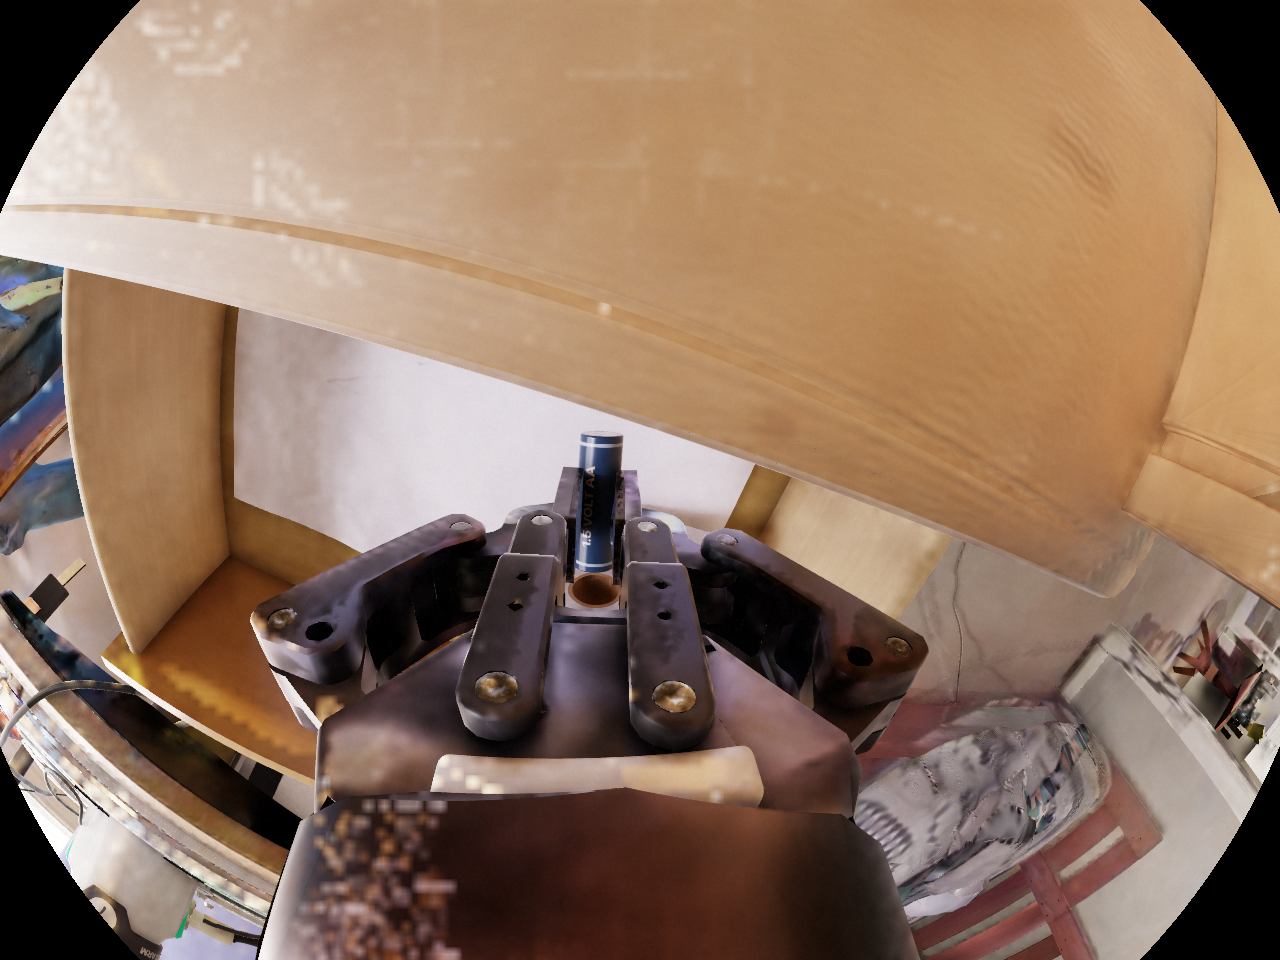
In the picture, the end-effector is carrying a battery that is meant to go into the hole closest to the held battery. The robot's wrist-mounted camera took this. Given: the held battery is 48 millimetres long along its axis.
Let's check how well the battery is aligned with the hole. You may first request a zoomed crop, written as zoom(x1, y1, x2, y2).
zoom(450, 430, 730, 710)
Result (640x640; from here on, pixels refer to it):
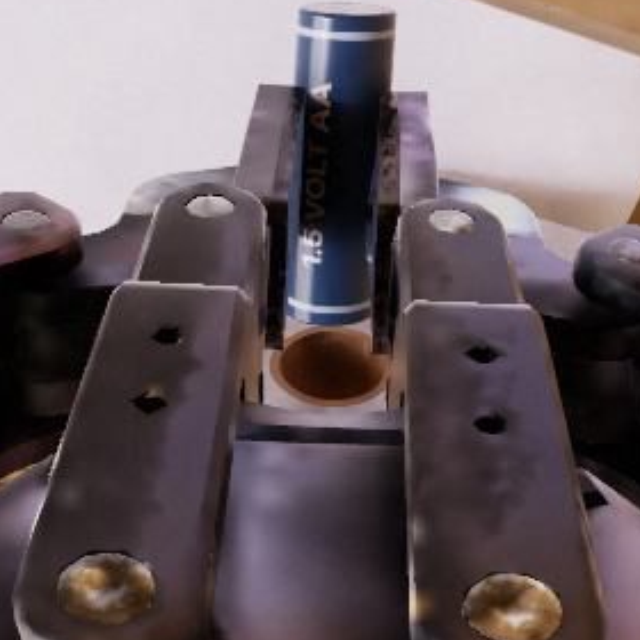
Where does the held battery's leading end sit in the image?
[327, 314]
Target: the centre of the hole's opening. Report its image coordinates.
[332, 364]
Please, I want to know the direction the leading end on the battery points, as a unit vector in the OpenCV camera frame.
[-0.08, 0.97, 0.25]
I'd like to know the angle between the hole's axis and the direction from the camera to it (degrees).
52
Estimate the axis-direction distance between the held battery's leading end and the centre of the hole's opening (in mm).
8.3
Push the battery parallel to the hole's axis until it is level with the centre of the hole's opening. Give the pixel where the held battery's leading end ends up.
[327, 356]
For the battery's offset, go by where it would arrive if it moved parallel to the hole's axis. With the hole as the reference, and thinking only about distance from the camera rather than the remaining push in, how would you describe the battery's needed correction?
Closer to the camera
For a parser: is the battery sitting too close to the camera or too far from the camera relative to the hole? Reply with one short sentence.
It is too far from the camera.
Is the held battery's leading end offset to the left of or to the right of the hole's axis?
Left
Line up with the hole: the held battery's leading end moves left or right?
Right
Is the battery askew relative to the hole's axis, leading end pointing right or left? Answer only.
Left
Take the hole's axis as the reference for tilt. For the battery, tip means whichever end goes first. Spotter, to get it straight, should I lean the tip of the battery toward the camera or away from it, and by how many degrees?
Away from the camera, 10°
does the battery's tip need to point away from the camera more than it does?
yes
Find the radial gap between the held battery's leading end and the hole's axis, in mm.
2.1
